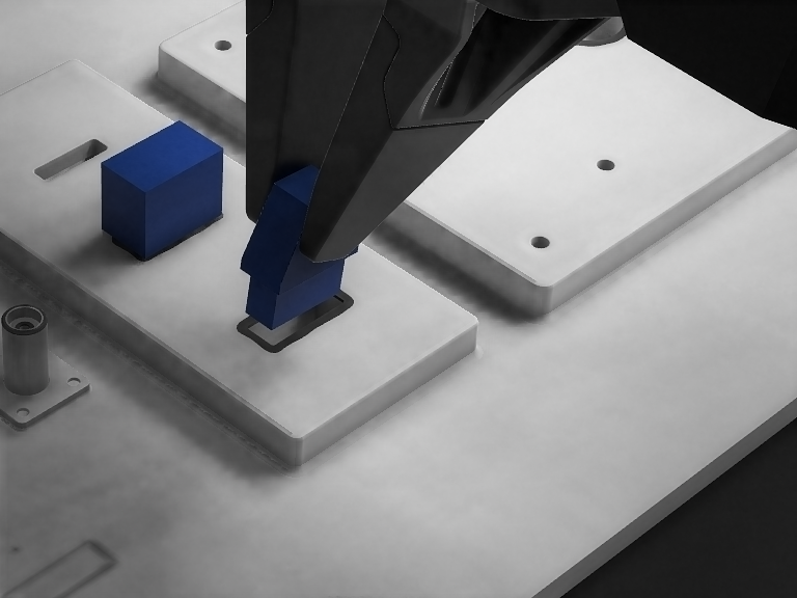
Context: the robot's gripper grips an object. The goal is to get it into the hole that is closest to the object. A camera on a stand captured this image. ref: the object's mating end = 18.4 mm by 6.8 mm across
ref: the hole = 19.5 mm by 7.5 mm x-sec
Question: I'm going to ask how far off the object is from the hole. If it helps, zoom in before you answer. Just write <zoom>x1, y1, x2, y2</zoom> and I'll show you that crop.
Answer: <zoom>40, 30, 450, 440</zoom>
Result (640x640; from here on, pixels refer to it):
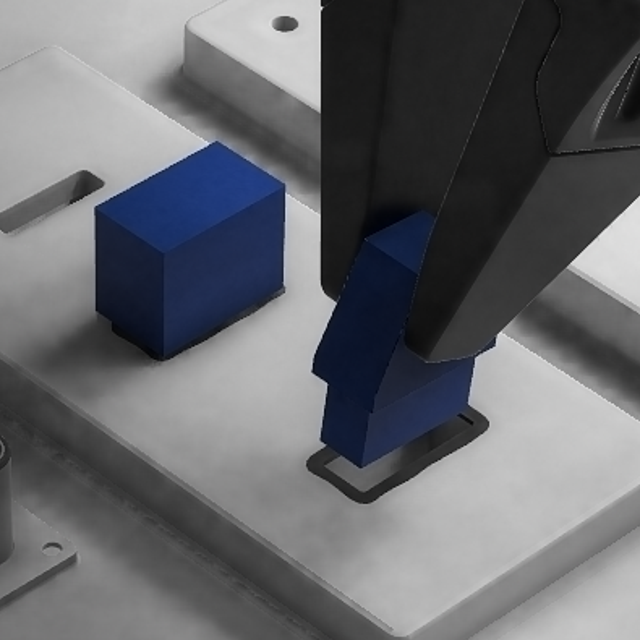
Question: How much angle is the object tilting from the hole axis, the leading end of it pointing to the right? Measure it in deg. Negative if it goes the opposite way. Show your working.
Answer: Leading end at (393, 424)
20 mm back along its center line: (415, 288)
If it were straight, that would be at (400, 291)
The difference has a component of 14.7 px to the right
At about 8.71 px/mm, that's 14.7 / 8.71 = 1.7 mm
Its rear end leans asin(1.7 / 20) = 5° that way, so its leading end points to the left
Final answer: -5
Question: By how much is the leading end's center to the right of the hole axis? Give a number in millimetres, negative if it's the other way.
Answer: -0.7
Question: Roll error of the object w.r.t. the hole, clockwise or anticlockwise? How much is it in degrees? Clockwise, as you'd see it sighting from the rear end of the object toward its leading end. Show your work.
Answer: Across its leading end, its midline runs from (373, 410) to (414, 438)
Matched to the hole, that would run from (373, 410) to (414, 439)
So it's rolled about 2° anticlockwise
Final answer: 2 degrees anticlockwise
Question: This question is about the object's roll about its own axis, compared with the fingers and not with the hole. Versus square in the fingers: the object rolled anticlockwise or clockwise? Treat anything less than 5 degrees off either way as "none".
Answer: none
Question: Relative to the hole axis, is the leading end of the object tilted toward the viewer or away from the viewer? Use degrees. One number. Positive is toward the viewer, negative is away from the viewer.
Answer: 2
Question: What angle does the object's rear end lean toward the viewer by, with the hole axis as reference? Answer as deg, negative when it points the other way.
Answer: -2
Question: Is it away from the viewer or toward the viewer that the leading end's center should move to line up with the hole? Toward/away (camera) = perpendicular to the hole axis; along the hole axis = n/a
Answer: Away
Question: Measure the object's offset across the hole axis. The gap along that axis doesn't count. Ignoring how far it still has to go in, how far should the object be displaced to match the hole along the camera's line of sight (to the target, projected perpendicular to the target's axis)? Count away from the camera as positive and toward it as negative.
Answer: +9.7 mm
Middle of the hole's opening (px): (398, 443)
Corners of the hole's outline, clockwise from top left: (319, 463), (433, 394), (476, 423), (363, 493)
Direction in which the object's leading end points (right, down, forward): [-0.15, 0.78, 0.60]
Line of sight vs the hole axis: 50 degrees
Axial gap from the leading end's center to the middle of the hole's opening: 11.0 mm
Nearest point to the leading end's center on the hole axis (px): (402, 372)
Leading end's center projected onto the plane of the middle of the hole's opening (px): (390, 495)
